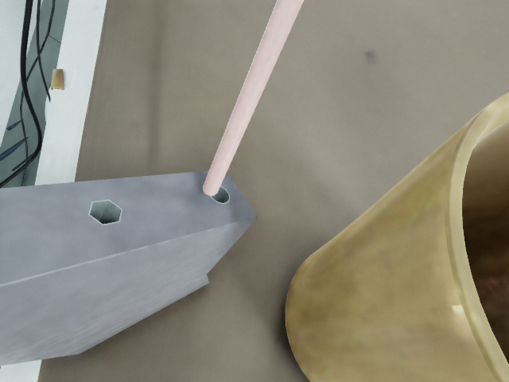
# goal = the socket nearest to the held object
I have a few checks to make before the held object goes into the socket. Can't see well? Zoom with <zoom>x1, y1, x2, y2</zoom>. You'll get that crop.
<zoom>150, 100, 280, 230</zoom>
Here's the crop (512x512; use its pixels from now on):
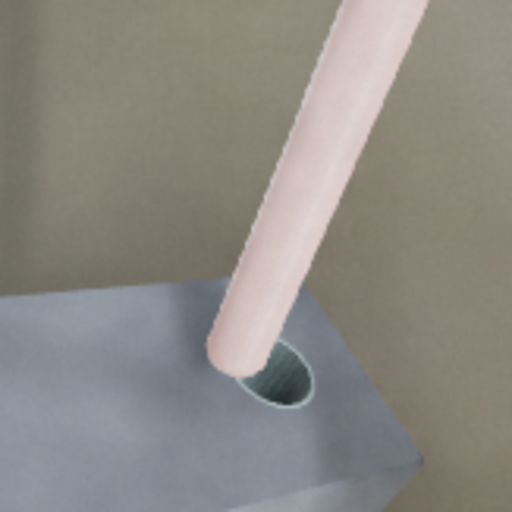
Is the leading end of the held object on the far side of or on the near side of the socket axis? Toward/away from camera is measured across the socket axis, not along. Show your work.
Leading end at [230, 364], socket at [271, 369]
Gap along the axis ≈ 3.8 mm
Pushed straight in, it lands at [211, 393]
Its miss has a component of 54.2 px to the near side
Scale that way ≈ 7.22 px/mm
Offset = 54.2 / 7.22 = 7.5 mm
Final answer: Near side
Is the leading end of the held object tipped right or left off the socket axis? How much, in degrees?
Right, 10°
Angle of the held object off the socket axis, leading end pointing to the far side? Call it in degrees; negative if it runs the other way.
-3
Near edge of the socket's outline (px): [254, 393]
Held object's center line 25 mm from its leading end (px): [338, 111]
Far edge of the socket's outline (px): [287, 346]
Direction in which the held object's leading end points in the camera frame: [-0.39, 0.76, 0.52]
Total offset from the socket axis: 8.1 mm
